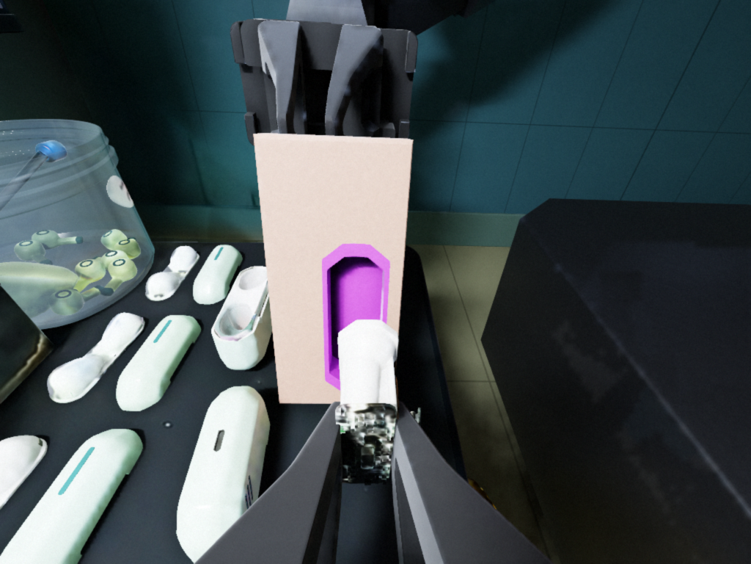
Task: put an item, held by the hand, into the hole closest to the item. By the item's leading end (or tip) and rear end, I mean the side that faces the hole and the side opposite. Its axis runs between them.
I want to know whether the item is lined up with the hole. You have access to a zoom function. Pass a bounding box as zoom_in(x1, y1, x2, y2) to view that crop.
zoom_in(210, 250, 510, 550)
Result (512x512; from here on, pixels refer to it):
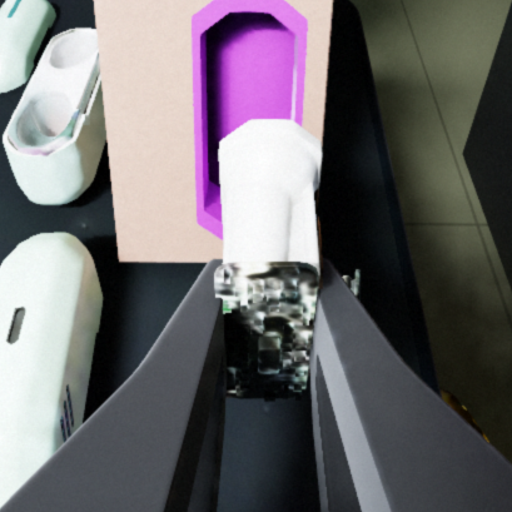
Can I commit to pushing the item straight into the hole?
No. Tilt the item's rear end 14° nearer to the camera, pivoting on its leading end. Shift the item 0.49 cm to the left. Then guide it straight in.
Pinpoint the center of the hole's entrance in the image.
(248, 129)
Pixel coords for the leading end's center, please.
(268, 221)
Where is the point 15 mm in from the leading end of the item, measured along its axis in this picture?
(269, 294)
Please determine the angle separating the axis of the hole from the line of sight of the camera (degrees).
31
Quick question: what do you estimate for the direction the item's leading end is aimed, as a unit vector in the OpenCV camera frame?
[-0.02, -0.62, 0.78]
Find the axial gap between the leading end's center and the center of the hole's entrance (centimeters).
3.32
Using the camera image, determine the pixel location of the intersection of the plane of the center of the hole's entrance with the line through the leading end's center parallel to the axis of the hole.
(268, 131)
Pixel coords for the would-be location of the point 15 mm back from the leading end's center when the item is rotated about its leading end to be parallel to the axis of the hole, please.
(269, 280)
